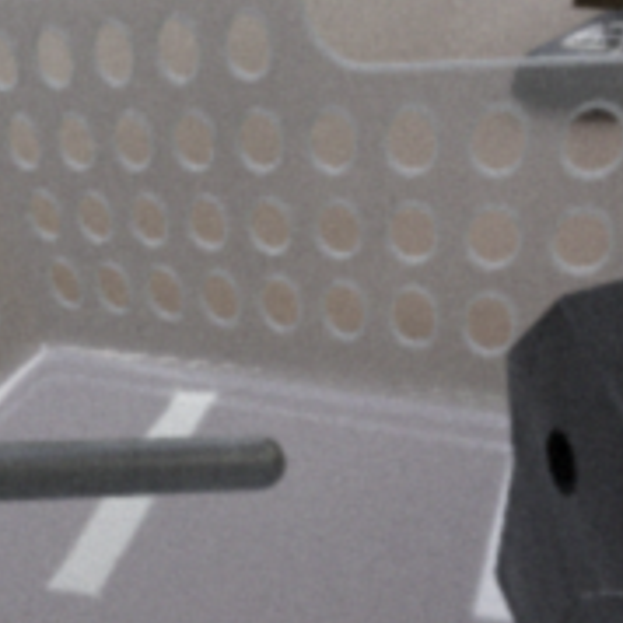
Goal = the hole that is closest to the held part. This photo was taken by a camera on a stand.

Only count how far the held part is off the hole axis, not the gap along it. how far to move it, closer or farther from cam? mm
closer, 3.5 mm
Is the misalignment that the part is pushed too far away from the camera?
Yes
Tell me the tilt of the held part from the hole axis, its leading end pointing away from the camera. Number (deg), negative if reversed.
13
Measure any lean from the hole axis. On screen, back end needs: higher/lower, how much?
Lower, 11°
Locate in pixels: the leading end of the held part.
(284, 462)
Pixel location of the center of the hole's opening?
(561, 462)
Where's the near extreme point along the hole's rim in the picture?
(574, 460)
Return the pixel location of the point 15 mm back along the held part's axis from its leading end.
(121, 468)
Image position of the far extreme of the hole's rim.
(548, 464)
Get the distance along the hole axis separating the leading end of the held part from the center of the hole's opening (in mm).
23.7
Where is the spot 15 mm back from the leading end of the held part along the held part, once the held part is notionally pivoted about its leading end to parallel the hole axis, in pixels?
(127, 503)
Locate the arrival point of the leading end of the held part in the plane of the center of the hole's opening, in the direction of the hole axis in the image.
(533, 397)
